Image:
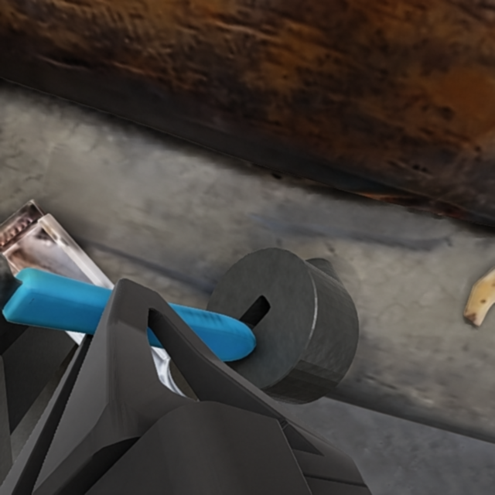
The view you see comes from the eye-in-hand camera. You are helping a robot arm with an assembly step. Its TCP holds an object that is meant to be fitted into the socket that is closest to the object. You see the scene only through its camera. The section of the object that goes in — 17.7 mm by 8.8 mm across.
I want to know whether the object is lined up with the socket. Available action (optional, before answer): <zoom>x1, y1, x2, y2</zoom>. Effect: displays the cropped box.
<zoom>140, 270, 330, 460</zoom>
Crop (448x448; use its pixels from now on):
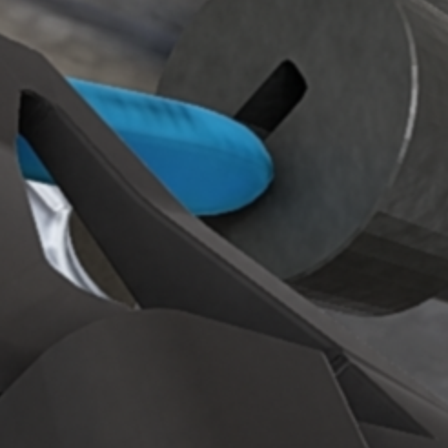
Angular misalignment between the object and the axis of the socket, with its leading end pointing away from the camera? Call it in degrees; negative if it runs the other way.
7.1
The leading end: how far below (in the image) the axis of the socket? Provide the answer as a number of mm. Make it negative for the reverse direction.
12
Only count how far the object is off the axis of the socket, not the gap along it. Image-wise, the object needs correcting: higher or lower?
Higher
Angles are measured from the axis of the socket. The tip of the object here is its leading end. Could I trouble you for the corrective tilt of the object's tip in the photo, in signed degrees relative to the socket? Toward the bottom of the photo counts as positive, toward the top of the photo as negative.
+4.1°
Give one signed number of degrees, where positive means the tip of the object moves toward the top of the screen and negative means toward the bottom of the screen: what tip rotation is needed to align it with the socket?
-4.1
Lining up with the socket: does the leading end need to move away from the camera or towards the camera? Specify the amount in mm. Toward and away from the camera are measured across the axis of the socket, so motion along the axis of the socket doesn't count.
away, 4 mm
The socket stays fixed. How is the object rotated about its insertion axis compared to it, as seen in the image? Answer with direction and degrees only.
clockwise 3.8 degrees
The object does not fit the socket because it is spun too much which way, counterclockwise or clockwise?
clockwise
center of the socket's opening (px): (267, 107)
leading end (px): (254, 176)
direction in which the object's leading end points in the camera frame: [0.58, 0.29, 0.76]
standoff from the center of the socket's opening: 1 mm
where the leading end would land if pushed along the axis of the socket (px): (258, 177)
